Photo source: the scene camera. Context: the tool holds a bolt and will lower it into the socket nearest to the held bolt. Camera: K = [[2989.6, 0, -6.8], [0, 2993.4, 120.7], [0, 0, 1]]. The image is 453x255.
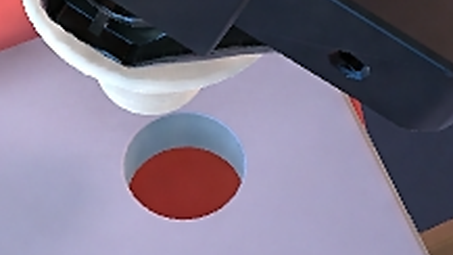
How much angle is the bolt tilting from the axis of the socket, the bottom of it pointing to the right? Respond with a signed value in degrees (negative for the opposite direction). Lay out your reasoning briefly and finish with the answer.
Bottom at (149, 73)
10 mm back along its center line: (153, 34)
If it were straight, that would be at (146, 32)
The difference has a component of 6.8 px to the right
At about 8.3 px/mm, that's 6.8 / 8.3 = 0.8 mm
Its top leans asin(0.8 / 10) = 5° that way, so its bottom points to the left
So: -5
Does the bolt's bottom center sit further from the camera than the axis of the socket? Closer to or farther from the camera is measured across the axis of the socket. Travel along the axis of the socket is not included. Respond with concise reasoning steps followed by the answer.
Bottom at (149, 73), socket at (184, 165)
Gap along the axis ≈ 18.2 mm
Pushed straight in, it lands at (155, 143)
Its miss has a component of 24.1 px further from the camera
Scale that way ≈ 6.85 px/mm
Offset = 24.1 / 6.85 = 3.5 mm
So: yes
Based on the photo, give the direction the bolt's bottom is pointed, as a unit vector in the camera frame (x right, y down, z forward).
[0.00, 0.46, 0.89]
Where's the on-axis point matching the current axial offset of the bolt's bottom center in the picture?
(179, 96)
